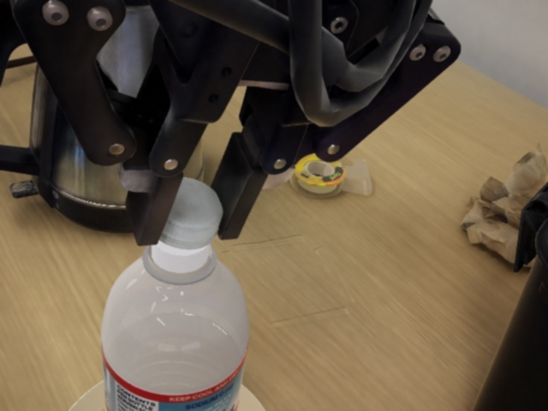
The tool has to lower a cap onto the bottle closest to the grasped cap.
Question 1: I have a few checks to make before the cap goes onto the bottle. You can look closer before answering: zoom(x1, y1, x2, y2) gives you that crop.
zoom(140, 170, 250, 280)
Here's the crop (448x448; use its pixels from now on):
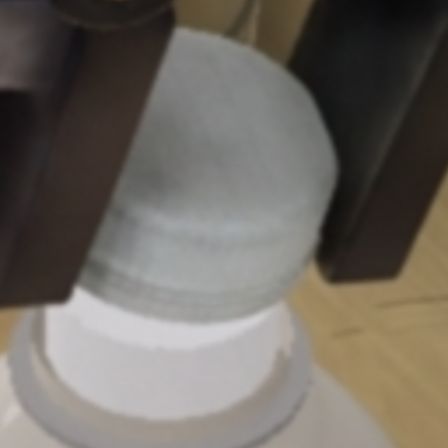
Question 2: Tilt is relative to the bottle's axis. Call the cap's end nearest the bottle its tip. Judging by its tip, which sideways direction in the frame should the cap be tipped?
Right
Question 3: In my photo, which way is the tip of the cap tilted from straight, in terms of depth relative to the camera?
Away from the camera
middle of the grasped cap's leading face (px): [168, 211]
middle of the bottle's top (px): [166, 268]
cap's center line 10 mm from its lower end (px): [194, 135]
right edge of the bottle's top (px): [285, 274]
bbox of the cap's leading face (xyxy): [16, 104, 315, 325]
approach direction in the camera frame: [-0.13, 0.79, 0.61]
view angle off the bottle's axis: 49.1°
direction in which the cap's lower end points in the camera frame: [-0.33, 0.70, 0.63]
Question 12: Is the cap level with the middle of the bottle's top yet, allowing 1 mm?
no
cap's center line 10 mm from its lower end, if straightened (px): [172, 125]
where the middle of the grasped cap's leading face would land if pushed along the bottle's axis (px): [165, 268]
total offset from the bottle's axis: 0.1 mm
